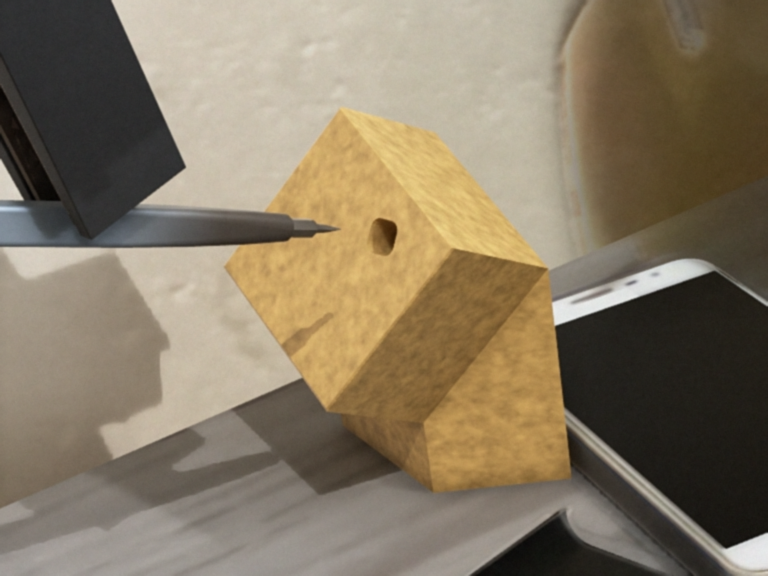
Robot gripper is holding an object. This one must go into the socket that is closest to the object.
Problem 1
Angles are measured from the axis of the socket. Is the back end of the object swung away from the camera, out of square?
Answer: Yes

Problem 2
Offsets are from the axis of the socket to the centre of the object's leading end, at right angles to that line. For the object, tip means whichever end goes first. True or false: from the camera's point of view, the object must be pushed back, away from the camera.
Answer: True

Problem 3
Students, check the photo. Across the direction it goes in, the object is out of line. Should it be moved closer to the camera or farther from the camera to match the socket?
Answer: Farther

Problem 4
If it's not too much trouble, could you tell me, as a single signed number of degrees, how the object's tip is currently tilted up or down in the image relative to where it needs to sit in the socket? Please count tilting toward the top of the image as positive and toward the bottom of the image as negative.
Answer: +8°

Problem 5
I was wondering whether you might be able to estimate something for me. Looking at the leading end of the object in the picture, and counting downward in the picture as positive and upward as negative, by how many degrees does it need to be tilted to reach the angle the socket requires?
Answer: +8°
